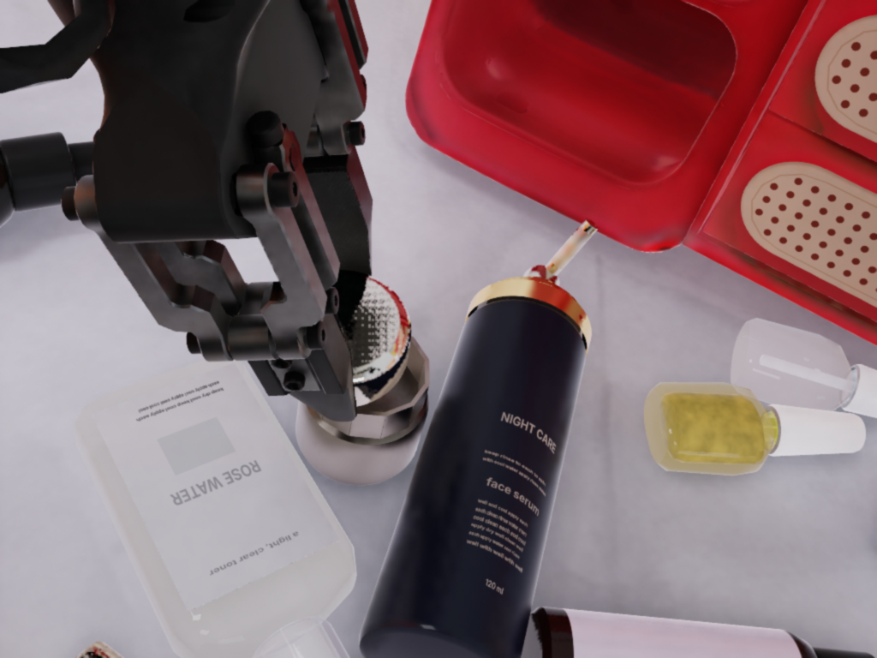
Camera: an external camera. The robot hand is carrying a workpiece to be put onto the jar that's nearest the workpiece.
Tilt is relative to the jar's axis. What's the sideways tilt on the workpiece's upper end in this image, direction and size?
Left, 4°
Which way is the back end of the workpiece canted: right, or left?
It's canted left.
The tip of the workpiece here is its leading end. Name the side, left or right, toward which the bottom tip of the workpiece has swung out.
right
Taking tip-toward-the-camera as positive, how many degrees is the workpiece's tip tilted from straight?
-7 degrees
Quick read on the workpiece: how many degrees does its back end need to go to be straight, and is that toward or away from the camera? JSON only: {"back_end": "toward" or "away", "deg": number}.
{"back_end": "away", "deg": 7}
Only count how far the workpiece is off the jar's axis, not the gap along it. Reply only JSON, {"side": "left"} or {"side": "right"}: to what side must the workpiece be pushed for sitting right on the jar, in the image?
{"side": "right"}
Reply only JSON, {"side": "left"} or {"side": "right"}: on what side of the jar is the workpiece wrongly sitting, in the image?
{"side": "left"}
